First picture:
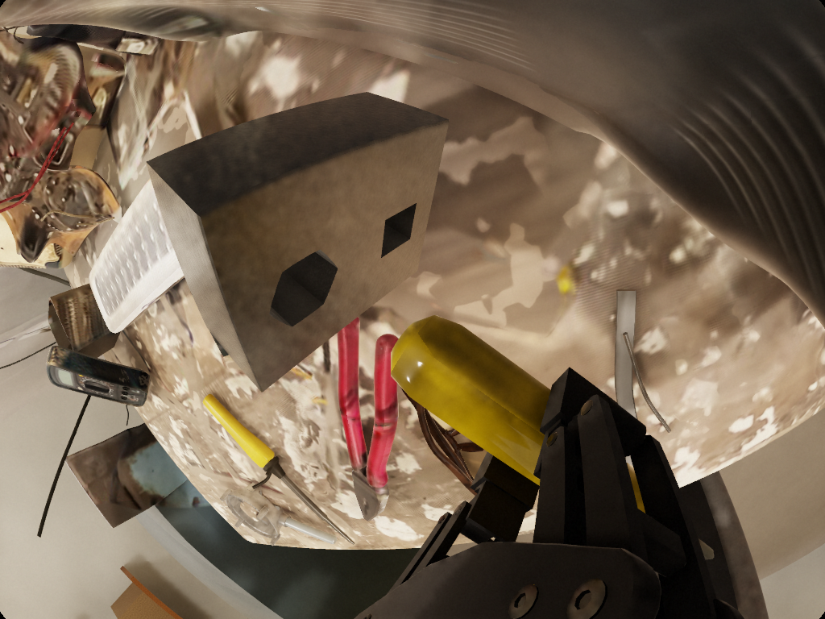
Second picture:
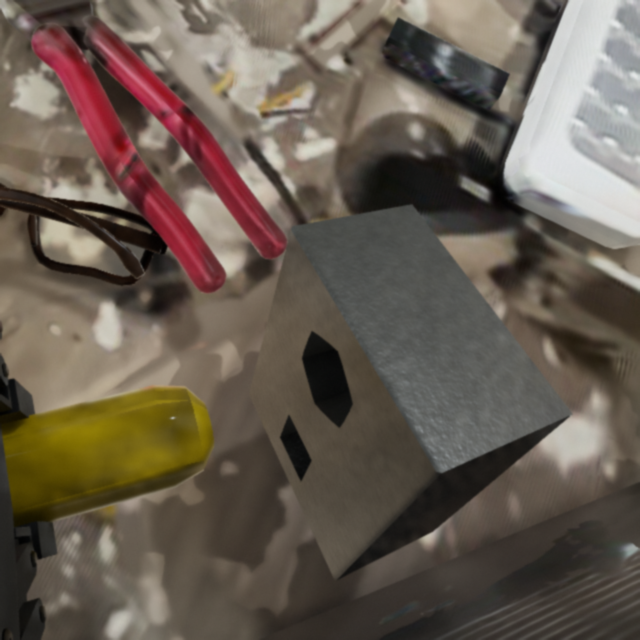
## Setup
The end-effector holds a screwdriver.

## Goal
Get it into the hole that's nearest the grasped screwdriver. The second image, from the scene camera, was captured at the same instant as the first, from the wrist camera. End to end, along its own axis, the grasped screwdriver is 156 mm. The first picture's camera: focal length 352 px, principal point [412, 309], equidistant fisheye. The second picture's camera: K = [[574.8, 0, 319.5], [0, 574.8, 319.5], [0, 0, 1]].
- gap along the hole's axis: 33 mm
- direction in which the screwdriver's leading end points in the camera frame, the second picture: [0.93, -0.19, 0.31]
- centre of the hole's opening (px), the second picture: [325, 379]
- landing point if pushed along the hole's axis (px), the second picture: [315, 390]
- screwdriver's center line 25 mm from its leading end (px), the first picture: [473, 389]
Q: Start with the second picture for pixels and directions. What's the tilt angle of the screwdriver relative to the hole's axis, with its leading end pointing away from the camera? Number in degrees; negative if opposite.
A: -7.3
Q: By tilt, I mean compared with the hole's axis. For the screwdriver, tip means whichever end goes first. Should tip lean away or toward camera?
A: away
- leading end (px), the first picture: [403, 338]
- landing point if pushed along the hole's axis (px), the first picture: [326, 280]
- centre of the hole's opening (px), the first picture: [305, 289]
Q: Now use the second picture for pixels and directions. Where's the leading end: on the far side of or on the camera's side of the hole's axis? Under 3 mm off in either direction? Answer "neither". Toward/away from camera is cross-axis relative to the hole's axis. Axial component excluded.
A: far side
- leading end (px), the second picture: [209, 425]
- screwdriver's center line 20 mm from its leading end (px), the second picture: [132, 444]
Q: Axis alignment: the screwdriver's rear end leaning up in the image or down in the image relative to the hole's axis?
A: up
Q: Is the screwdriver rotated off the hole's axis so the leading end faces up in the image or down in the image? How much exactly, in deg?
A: 4.4 degrees down
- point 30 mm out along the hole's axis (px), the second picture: [224, 412]
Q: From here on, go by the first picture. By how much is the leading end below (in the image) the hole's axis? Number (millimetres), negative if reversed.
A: -7
